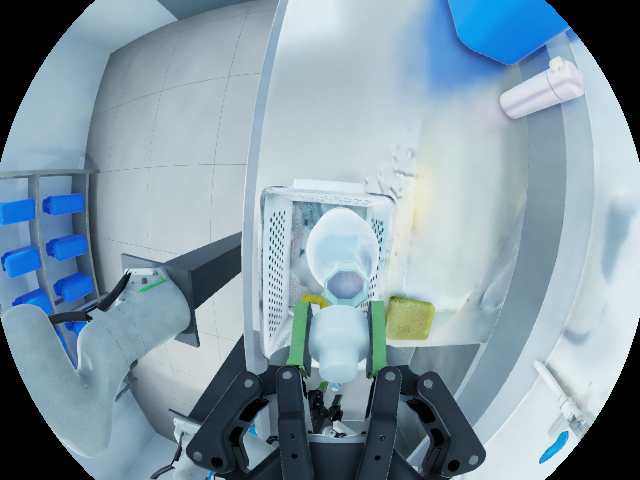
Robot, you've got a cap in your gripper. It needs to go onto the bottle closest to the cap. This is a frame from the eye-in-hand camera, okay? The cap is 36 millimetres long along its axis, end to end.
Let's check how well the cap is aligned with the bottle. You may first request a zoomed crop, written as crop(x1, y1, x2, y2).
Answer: crop(230, 260, 410, 440)
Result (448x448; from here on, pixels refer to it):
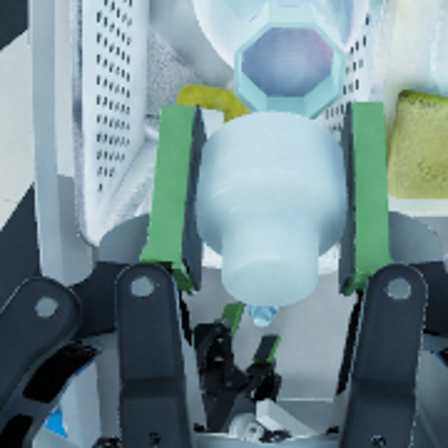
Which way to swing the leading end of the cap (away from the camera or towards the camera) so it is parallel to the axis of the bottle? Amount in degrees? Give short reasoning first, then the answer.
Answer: If it were straight, the cap would be seen about 32° from end-on
It's seen about 44° from end-on
Its rear end leans 44 - 32 = 12° away from the camera, so its leading end points towards the camera
So: 12° away
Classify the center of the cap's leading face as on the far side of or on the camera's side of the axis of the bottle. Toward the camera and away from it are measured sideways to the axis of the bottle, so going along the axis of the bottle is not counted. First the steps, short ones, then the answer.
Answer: Leading end at [271, 163], bottle at [289, 75]
Gap along the axis ≈ 10.1 mm
Pushed straight on, it lands at [271, 142]
Its miss has a component of 66.0 px away from the camera
Scale that way ≈ 3.51 px/mm
Offset = 66.0 / 3.51 = 18.8 mm
So: far side
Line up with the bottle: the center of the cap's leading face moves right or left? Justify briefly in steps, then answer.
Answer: Leading end at [271, 163], bottle at [289, 75]
Gap along the axis ≈ 10.1 mm
Pushed straight on, it lands at [271, 142]
Its miss has a component of 20.4 px left
Scale that way ≈ 3.99 px/mm
Offset = 20.4 / 3.99 = 5.1 mm
So: right
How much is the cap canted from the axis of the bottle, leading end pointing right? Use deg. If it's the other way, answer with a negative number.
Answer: 1
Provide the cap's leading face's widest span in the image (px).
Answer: 143
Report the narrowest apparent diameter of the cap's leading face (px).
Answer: 101
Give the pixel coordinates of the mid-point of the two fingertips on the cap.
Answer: [272, 130]
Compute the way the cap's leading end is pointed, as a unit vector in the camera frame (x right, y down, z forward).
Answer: [0.07, -0.38, 0.92]
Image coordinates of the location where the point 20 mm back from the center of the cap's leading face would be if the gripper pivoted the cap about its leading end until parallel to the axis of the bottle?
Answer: [271, 212]
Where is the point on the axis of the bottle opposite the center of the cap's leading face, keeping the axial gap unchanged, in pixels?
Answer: [291, 93]
